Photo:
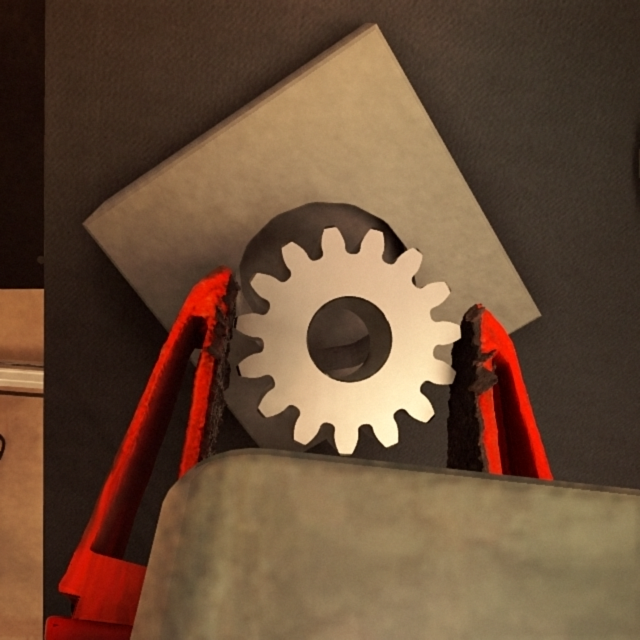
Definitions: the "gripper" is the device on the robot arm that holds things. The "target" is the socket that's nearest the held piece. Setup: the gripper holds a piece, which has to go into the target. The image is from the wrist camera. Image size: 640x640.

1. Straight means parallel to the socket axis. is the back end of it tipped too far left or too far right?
right
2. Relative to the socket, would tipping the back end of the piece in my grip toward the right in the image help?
No
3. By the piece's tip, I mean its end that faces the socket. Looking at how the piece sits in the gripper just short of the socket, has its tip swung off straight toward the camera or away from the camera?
Its tip has swung 25° away from the camera.
